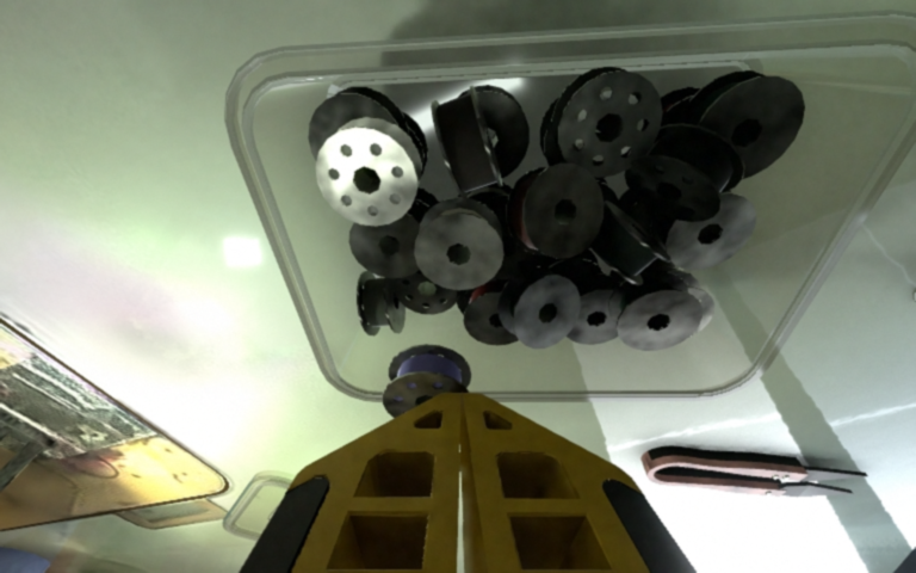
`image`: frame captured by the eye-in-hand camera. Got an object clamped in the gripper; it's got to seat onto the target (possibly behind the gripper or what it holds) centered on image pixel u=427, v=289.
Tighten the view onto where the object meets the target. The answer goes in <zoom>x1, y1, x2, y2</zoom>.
<zoom>370, 190, 600, 420</zoom>
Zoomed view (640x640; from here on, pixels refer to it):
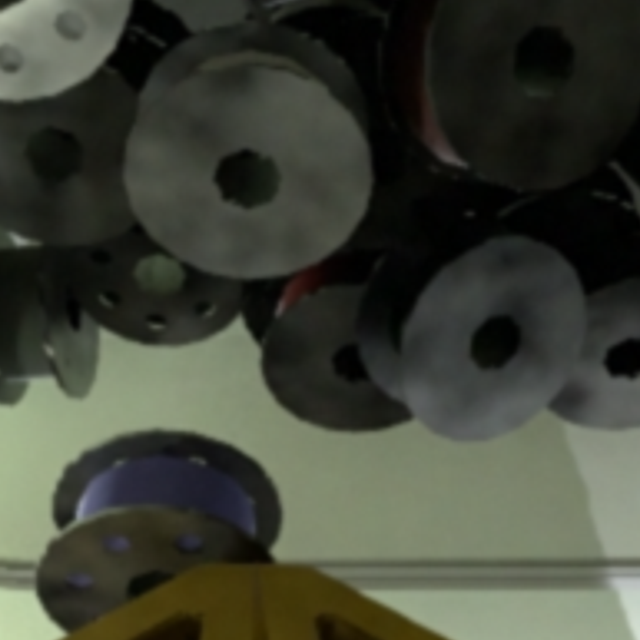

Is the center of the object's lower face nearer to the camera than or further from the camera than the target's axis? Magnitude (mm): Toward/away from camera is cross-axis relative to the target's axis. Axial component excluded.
3.6 mm further

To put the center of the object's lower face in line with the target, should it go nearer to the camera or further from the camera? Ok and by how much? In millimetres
3.6 mm nearer

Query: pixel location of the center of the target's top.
(159, 276)

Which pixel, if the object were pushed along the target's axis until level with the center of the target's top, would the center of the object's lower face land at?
(192, 306)

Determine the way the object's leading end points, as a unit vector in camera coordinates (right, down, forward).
[0.02, -0.59, 0.80]

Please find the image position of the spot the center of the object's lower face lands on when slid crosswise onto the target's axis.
(125, 478)

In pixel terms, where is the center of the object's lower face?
(168, 511)

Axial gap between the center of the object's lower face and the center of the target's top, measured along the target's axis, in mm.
29.9 mm

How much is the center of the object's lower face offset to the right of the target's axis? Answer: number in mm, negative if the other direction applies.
4.2

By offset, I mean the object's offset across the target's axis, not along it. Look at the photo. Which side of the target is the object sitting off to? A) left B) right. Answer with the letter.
B

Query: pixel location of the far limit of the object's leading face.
(156, 582)

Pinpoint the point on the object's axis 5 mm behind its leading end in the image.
(163, 555)

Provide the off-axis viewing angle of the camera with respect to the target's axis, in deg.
37
